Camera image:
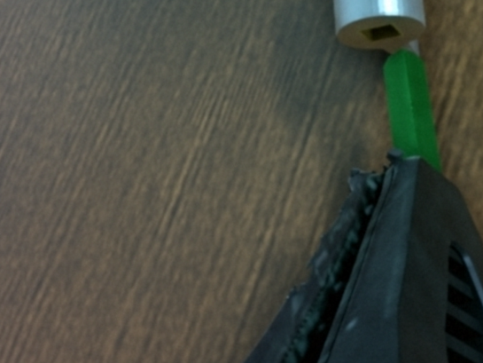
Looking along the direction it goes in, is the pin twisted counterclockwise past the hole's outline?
Yes.
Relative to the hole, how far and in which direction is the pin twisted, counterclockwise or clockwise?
It's twisted 28° counterclockwise.
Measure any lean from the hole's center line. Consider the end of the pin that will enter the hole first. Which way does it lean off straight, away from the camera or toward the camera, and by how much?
Away from the camera, 10°
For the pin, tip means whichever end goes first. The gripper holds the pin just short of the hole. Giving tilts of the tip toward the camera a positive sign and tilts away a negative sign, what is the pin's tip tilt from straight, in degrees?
-10°
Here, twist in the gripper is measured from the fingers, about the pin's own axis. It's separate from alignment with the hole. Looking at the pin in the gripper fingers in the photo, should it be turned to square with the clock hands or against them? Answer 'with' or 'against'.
with
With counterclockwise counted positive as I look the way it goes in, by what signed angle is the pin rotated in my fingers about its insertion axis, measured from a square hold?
12°
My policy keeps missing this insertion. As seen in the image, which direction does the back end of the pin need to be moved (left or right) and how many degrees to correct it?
Left, 2 degrees
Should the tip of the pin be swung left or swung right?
It should be swung right.
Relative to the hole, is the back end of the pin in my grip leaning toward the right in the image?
Yes
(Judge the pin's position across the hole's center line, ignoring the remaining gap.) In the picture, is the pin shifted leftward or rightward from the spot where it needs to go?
It's shifted rightward.
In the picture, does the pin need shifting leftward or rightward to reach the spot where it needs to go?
It needs shifting leftward.
